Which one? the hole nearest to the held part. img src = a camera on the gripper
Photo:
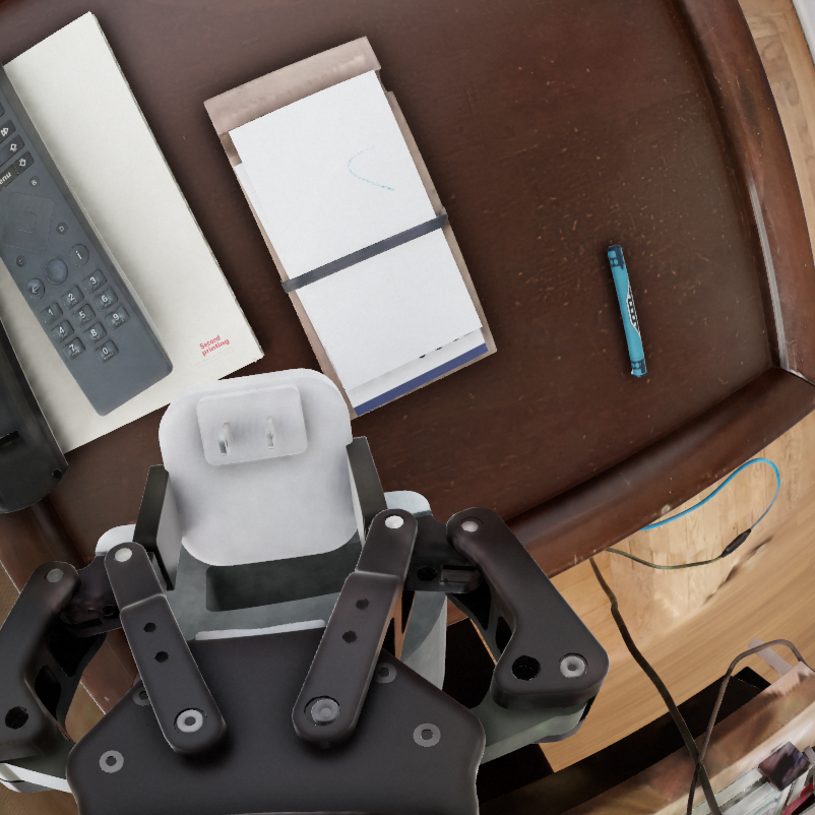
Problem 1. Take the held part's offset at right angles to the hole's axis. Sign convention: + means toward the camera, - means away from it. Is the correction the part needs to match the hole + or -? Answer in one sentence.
The correction is +.

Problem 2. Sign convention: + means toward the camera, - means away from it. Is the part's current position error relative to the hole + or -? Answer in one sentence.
The error is -.

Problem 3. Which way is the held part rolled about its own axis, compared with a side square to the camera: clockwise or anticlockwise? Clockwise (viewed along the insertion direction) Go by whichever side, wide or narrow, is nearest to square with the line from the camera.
clockwise
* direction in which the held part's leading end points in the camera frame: [0.14, 0.98, 0.13]

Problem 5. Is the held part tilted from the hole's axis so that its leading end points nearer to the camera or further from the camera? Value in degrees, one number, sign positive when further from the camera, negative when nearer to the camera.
-14
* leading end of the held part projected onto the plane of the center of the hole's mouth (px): (280, 573)
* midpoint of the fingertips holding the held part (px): (262, 468)

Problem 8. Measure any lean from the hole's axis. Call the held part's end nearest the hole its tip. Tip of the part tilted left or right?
Left

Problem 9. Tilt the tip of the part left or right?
Right
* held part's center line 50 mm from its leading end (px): (250, 410)

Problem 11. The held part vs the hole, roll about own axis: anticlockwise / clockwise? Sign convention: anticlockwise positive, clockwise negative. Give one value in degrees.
-2

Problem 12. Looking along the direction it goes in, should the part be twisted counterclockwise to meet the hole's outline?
Yes.
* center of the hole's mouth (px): (292, 576)
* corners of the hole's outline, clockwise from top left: (206, 566), (373, 538), (386, 583), (204, 613)
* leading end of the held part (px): (274, 547)
